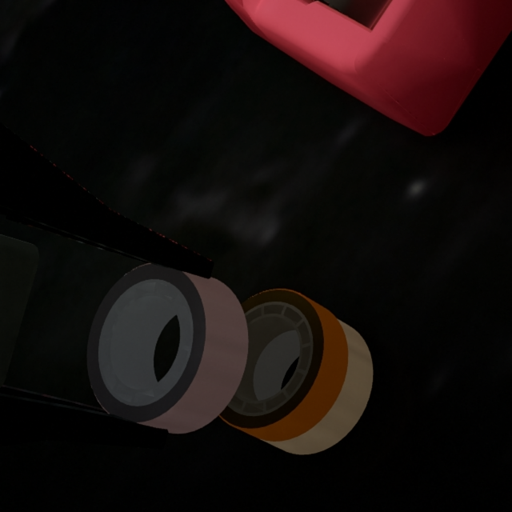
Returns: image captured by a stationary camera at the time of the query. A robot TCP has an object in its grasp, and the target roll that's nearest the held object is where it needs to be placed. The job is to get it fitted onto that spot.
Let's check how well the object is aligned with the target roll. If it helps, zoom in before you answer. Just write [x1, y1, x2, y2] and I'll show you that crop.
[100, 140, 410, 450]
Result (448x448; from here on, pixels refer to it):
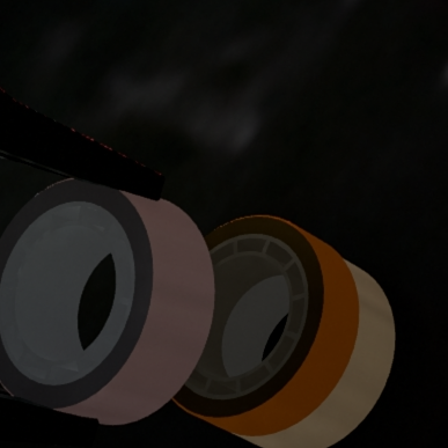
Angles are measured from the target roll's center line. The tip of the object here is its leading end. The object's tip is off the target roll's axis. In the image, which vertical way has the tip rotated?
Up
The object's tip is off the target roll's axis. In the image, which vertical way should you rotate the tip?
Down
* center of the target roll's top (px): (236,316)
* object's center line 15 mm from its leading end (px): (72,294)
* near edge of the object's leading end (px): (204,350)
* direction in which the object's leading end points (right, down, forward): [0.64, 0.22, 0.74]
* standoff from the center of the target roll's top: 29.2 mm
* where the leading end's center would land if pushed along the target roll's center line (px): (218,356)
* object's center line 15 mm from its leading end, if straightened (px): (76,284)
